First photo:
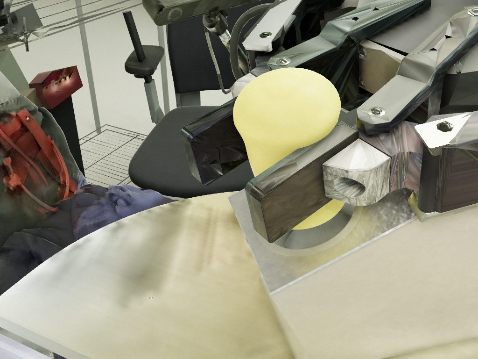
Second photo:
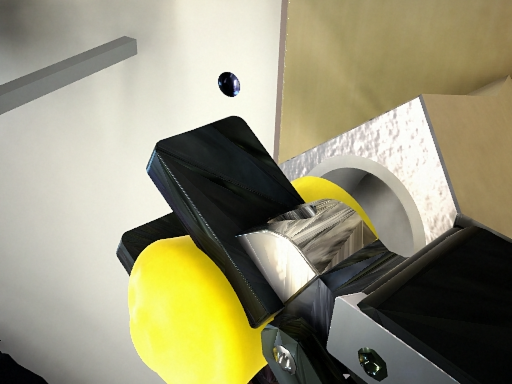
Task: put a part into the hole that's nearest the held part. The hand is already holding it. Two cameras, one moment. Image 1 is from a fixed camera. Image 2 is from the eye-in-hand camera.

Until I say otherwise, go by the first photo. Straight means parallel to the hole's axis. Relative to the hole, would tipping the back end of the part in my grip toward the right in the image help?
No
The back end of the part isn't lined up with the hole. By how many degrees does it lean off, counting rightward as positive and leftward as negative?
+11°
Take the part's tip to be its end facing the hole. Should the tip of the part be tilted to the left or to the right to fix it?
The tip should be tilted to the right.
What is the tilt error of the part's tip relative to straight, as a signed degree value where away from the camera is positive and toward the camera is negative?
+7°
